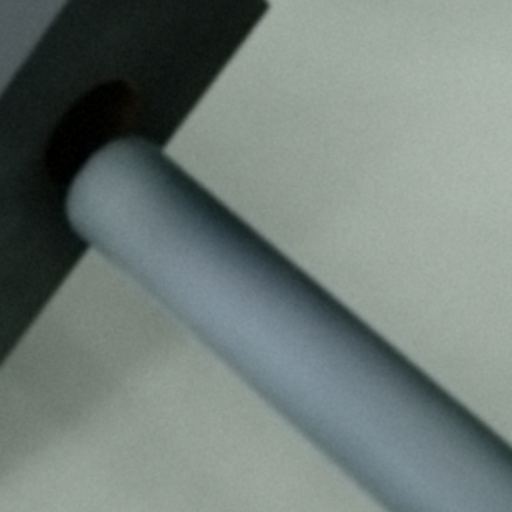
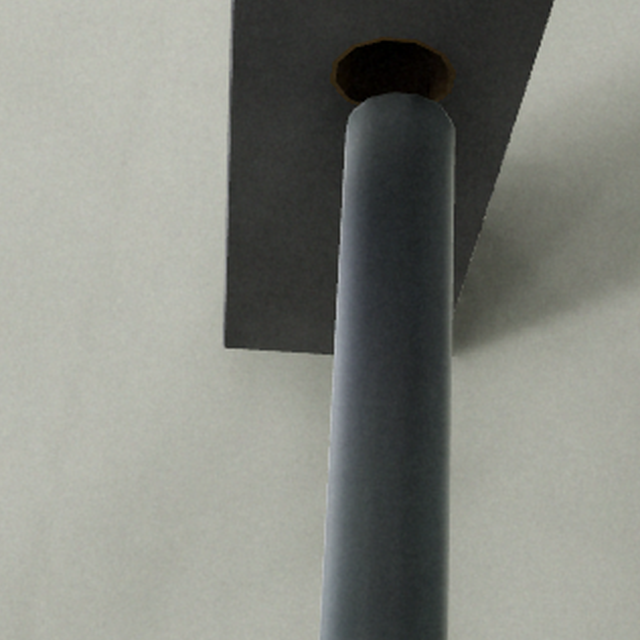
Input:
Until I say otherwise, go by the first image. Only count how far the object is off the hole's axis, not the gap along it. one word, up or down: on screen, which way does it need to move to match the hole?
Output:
up
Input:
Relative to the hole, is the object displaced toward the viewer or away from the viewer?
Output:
Away from the viewer
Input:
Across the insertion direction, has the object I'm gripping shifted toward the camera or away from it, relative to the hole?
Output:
It has shifted away from the camera.
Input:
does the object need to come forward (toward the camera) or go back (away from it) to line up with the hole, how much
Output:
forward, 1.2 mm
